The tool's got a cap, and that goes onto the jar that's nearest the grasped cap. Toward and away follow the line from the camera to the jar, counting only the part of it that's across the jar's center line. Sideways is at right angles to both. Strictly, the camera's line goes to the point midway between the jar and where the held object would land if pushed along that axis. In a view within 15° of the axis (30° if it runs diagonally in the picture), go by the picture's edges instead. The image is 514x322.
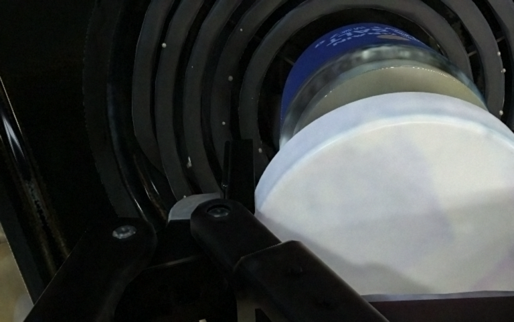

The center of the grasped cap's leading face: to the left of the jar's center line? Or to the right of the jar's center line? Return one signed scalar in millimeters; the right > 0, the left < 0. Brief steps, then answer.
Leading end at (389, 220), jar at (394, 170)
Gap along the axis ≈ 29.1 mm
Pushed straight on, it lands at (372, 180)
Its miss has a component of 24.3 px to the left
Scale that way ≈ 3.64 px/mm
Offset = 24.3 / 3.64 = 6.7 mm
=> -6.7
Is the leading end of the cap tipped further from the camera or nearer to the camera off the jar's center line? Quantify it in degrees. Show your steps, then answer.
If it were straight, the cap would be seen about 24° from end-on
It's seen about 38° from end-on
Its back end leans 38 - 24 = 14° further from the camera, so its leading end points nearer to the camera
=> nearer, 14°
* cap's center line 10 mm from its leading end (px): (399, 247)
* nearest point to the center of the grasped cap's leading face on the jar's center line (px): (416, 209)
